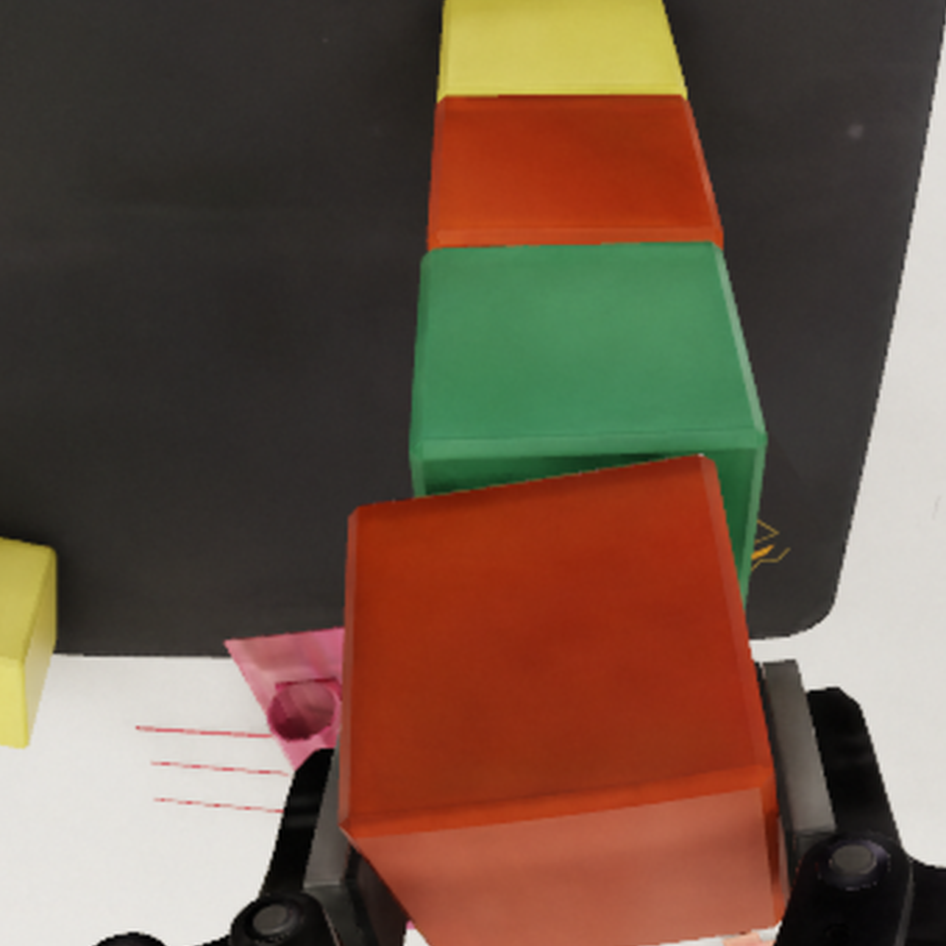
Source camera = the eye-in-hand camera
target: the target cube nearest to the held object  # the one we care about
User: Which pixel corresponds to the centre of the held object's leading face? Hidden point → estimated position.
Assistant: [557, 579]

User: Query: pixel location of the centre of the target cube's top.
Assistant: [590, 566]

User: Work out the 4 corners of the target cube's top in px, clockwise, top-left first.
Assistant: [413, 455], [766, 441], [737, 655], [439, 670]

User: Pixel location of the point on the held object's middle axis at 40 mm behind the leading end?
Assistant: [577, 824]

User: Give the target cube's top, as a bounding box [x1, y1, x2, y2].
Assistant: [413, 441, 766, 670]

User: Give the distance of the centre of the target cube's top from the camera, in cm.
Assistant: 20.0 cm

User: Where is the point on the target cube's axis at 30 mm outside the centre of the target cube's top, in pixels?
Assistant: [605, 733]

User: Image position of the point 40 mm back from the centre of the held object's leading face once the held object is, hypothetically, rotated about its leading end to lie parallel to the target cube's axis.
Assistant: [573, 812]

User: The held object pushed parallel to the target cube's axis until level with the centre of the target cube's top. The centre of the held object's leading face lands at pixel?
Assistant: [557, 567]

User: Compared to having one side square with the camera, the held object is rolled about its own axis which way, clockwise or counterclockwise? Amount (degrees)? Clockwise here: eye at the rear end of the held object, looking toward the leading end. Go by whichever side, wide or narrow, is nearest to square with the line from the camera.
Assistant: counterclockwise, 7.3 degrees

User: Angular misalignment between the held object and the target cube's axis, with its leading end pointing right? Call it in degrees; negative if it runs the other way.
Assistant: -0.4

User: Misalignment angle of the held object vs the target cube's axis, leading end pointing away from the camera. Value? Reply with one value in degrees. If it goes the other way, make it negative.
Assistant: -4.8

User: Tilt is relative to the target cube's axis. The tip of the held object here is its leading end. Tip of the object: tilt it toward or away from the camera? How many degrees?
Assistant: Away, 4.8°

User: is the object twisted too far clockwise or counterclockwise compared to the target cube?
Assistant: counterclockwise
